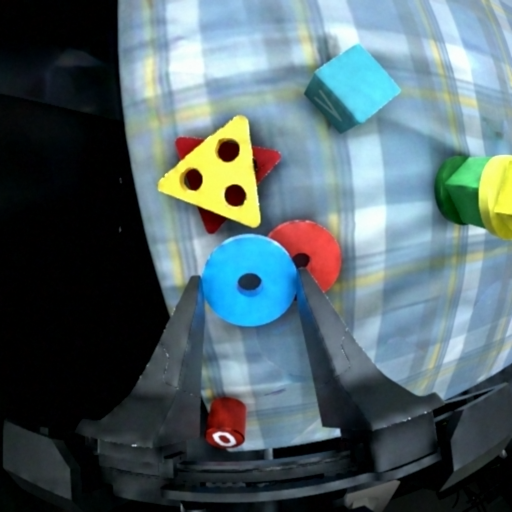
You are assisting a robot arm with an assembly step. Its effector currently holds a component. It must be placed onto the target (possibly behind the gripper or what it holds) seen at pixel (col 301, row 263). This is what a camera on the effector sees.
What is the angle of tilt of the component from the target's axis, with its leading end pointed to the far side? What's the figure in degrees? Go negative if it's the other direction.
-0.9

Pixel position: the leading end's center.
x=249, y=279

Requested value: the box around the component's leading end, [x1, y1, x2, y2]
[203, 233, 294, 318]

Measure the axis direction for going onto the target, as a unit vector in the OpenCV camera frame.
[0.01, -0.28, 0.96]

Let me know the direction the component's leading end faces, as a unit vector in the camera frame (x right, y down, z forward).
[-0.05, -0.28, 0.96]

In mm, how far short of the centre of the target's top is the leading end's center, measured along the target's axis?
12.2 mm

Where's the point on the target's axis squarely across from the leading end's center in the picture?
x=305, y=271

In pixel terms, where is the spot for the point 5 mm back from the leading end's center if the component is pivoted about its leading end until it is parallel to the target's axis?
x=249, y=282
